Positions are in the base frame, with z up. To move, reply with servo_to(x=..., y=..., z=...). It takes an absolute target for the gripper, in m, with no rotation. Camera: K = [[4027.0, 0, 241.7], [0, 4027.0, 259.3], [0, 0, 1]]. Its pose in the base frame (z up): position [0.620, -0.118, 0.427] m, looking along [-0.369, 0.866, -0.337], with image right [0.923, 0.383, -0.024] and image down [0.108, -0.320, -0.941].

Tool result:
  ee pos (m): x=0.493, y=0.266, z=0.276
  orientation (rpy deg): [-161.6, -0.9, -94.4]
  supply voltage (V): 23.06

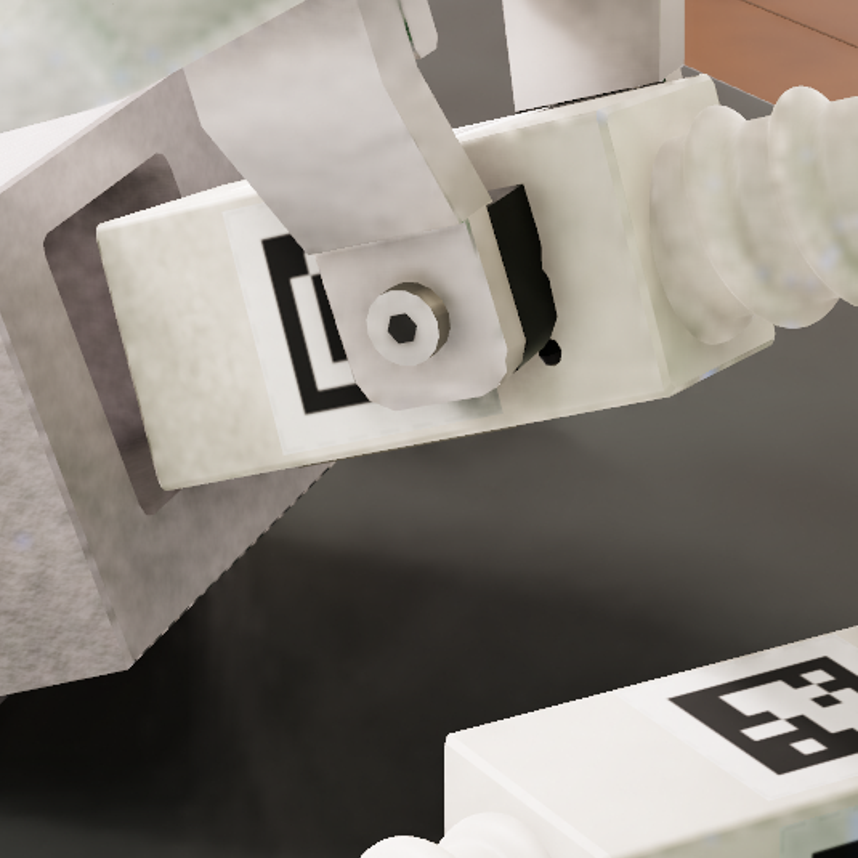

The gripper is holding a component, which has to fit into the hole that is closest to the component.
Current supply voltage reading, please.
23.06 V
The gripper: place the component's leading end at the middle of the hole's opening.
servo_to(x=0.489, y=0.264, z=0.277)
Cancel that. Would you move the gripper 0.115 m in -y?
servo_to(x=0.493, y=0.151, z=0.276)
